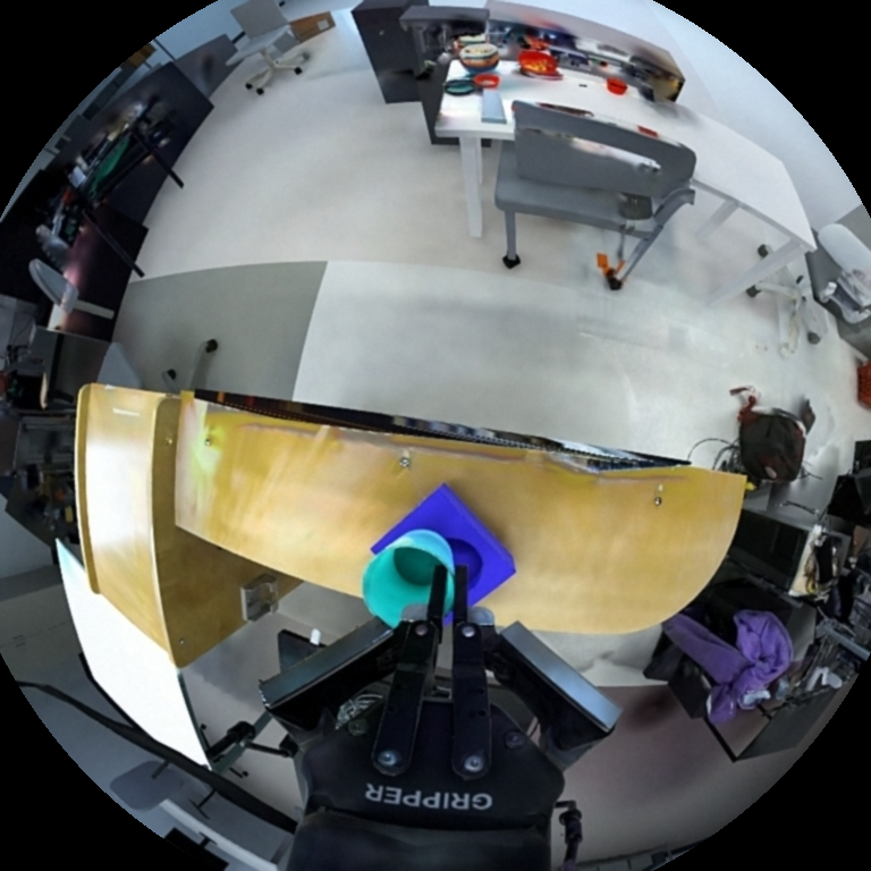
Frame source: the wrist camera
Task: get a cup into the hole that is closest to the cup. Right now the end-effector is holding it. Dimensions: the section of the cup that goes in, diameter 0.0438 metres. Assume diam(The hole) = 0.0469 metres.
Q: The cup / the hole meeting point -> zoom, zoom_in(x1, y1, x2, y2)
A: zoom_in(330, 460, 540, 670)
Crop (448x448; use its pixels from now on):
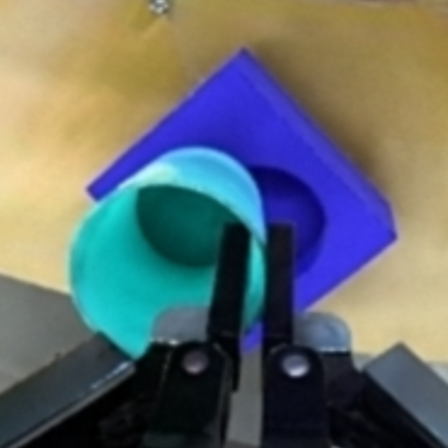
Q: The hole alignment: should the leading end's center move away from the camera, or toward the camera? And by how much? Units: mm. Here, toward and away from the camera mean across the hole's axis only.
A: Away, 5.4 mm
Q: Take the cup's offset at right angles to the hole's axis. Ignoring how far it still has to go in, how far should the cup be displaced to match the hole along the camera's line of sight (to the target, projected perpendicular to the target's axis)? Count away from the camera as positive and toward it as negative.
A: +5.4 mm
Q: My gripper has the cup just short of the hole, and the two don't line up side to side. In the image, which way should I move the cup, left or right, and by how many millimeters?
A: Right, 21.7 mm
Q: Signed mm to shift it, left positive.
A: -21.7 mm
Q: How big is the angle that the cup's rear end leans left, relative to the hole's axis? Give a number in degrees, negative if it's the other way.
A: 0
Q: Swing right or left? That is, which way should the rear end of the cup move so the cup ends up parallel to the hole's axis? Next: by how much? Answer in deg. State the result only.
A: 0 degrees
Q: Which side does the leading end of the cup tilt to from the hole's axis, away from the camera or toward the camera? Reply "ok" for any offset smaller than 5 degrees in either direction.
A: Away
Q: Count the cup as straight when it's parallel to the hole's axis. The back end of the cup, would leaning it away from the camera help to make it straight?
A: Yes
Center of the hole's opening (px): x=258, y=228
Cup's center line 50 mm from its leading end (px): x=170, y=254
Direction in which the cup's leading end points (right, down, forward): [0.10, 0.12, 0.99]
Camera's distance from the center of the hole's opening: 25.3 cm
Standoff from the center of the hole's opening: 15.9 mm
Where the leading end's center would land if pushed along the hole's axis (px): x=205, y=193
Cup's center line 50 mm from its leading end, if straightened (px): x=161, y=273
